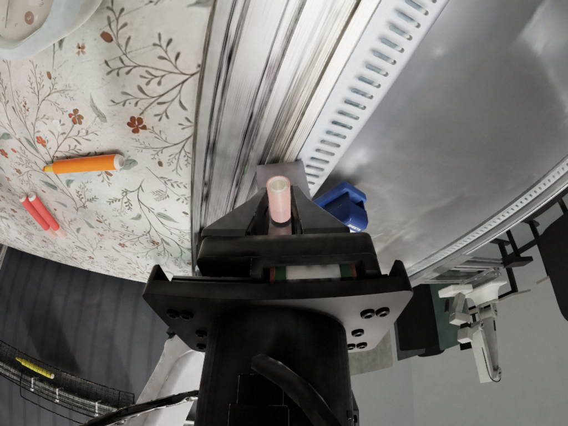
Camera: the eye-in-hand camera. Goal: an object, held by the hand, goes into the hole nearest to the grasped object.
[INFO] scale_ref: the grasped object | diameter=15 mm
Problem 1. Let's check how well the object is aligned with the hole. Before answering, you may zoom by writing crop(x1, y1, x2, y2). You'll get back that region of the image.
crop(220, 170, 320, 270)
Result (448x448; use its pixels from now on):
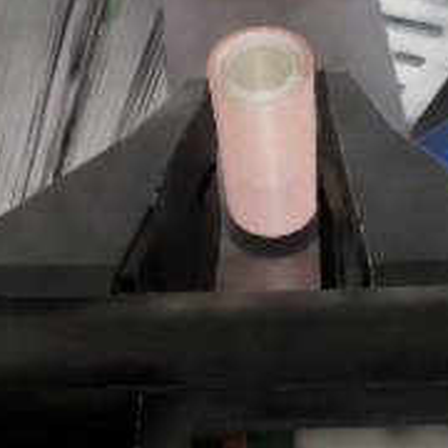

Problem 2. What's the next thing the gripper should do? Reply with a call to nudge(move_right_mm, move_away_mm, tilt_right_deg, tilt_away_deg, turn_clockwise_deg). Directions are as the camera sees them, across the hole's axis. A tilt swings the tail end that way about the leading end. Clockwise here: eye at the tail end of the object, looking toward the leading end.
nudge(-0.2, -0.2, 1, 0, 0)
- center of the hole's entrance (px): (273, 214)
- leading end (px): (273, 197)
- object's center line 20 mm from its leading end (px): (266, 127)
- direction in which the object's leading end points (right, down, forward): [0.04, 0.53, 0.85]
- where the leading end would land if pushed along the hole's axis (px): (274, 213)
